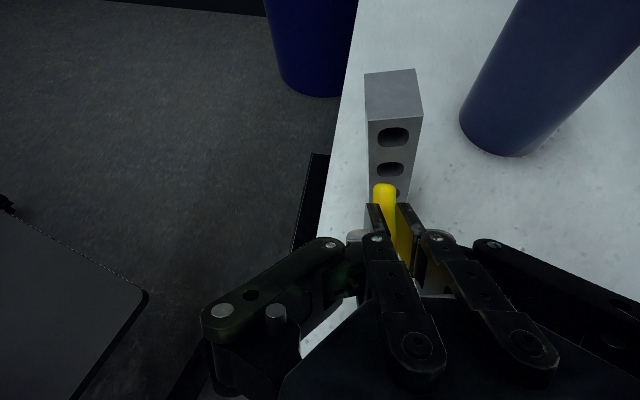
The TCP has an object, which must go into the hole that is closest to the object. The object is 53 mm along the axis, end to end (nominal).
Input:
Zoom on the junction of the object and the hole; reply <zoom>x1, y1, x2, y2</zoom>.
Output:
<zoom>330, 150, 430, 250</zoom>
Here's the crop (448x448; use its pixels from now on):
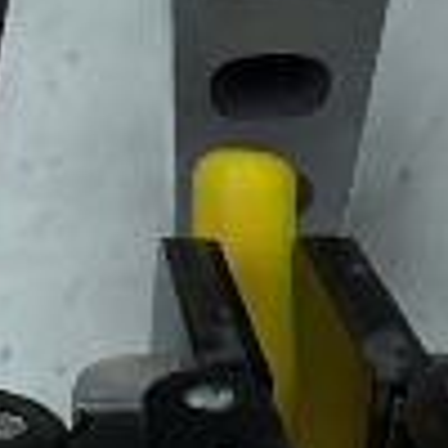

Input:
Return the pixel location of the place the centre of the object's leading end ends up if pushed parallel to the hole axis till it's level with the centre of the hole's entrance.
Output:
[240, 117]

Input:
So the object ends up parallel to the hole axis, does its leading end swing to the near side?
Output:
no

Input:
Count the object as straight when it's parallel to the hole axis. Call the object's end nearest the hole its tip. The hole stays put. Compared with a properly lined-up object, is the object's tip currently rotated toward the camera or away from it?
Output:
The tip is rotated 12° toward the camera.

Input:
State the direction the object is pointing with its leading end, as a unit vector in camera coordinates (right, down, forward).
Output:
[0.06, -0.96, 0.27]

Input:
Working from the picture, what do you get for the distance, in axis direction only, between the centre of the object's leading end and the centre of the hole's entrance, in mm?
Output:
6 mm

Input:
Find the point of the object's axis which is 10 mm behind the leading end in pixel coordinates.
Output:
[243, 236]

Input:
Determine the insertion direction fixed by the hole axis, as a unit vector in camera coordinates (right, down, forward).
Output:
[0.01, -0.88, 0.48]

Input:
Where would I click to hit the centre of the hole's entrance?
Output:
[269, 89]

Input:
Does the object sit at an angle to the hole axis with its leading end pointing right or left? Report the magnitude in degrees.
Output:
right, 6°

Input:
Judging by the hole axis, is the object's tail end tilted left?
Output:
yes

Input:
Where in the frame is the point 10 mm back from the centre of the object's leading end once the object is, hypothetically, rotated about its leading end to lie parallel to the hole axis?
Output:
[251, 229]

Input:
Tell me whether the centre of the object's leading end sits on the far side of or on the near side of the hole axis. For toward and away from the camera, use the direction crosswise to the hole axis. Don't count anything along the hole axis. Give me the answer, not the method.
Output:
far side
